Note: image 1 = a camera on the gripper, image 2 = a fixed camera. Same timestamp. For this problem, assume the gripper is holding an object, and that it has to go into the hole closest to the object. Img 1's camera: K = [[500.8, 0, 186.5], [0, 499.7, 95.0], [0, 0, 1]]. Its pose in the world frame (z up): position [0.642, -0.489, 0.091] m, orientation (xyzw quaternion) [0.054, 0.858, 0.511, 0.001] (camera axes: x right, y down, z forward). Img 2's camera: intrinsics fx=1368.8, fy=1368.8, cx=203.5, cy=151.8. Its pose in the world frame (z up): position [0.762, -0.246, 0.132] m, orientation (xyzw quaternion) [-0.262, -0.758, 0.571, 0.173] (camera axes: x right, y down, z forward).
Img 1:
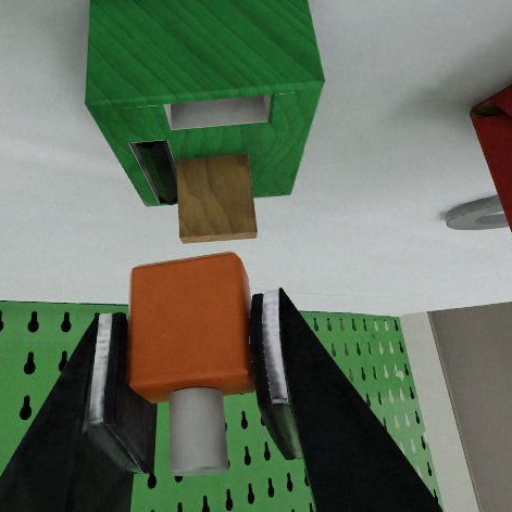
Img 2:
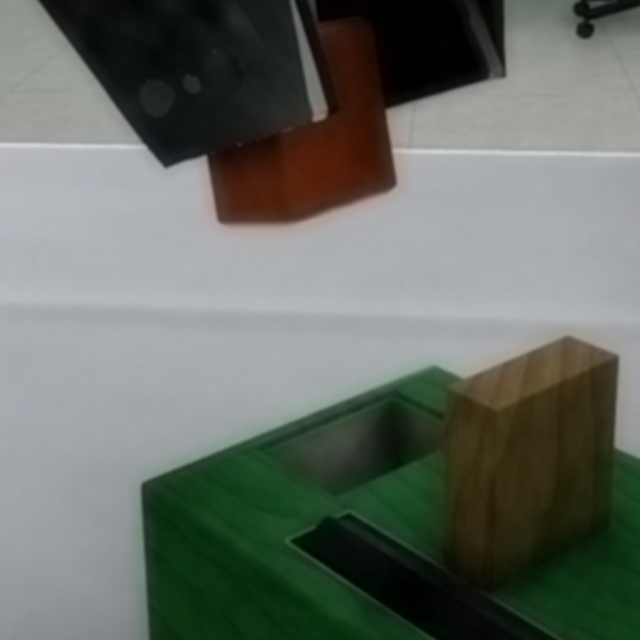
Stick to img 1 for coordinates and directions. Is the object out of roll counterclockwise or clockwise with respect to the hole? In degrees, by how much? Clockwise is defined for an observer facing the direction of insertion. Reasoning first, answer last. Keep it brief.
Across its leading end, its midline runs from [139, 275] to [241, 260]
Matched to the hole, that would run from [137, 272] to [242, 263]
So it's rolled about 8° counterclockwise
Answer: Counterclockwise, 8°
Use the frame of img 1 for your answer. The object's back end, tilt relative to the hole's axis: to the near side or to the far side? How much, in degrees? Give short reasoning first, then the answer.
If it were straight, the object would be seen about 81° from end-on
It's seen about 67° from end-on
Its back end leans 81 - 67 = 14° to the near side, so its leading end points to the far side
Answer: Near side, 14°
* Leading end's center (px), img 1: [189, 267]
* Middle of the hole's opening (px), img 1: [218, 115]
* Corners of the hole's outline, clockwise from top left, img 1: [161, 105], [272, 95], [269, 124], [170, 133]
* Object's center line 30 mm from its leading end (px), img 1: [197, 430]
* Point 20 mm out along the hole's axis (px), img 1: [225, 192]
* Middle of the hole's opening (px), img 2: [366, 439]
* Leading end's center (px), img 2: [310, 210]
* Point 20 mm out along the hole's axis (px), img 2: [366, 309]
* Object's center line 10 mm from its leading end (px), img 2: [297, 135]
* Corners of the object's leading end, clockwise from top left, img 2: [213, 230], [330, 194], [403, 191], [286, 229]
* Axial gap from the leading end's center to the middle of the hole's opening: 36.5 mm
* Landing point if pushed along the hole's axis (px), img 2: [314, 458]
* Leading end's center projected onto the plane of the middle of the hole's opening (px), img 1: [181, 117]
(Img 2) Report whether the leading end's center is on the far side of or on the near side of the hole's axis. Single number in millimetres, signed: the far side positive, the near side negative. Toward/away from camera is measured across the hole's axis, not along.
-5.7
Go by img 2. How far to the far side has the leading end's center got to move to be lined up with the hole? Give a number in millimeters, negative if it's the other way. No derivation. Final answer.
+5.7
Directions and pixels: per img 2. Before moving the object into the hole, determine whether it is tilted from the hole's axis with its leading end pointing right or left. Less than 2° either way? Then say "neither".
Right
